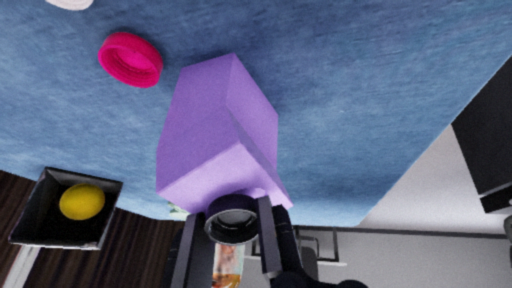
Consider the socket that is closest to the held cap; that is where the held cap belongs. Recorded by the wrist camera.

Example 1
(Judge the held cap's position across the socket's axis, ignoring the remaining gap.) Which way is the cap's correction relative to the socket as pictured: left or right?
Right
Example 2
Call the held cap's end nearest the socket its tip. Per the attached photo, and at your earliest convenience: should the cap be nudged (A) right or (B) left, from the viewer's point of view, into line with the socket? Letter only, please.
A
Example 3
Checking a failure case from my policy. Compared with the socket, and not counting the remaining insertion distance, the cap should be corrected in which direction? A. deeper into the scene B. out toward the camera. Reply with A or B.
A
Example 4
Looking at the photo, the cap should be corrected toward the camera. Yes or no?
No
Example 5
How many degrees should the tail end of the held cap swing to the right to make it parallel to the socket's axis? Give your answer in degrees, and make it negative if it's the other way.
+12
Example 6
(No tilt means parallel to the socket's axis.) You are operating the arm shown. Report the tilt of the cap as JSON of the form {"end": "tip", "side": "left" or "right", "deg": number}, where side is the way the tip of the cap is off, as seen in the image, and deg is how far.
{"end": "tip", "side": "right", "deg": 12}
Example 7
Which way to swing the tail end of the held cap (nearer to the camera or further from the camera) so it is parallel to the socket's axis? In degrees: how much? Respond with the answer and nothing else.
8° further
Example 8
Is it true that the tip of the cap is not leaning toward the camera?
Yes
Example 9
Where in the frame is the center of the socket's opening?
(243, 205)
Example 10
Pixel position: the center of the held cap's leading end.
(234, 211)
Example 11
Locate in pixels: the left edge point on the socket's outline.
(216, 214)
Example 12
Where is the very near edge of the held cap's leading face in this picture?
(229, 192)
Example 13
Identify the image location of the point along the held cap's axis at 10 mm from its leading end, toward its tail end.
(234, 228)
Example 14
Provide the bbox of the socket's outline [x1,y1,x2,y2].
[216, 187, 269, 222]
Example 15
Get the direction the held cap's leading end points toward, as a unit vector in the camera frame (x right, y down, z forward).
[-0.09, -0.57, 0.82]
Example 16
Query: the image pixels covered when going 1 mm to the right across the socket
1.9
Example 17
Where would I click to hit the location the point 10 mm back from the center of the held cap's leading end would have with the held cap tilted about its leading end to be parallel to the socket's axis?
(239, 228)
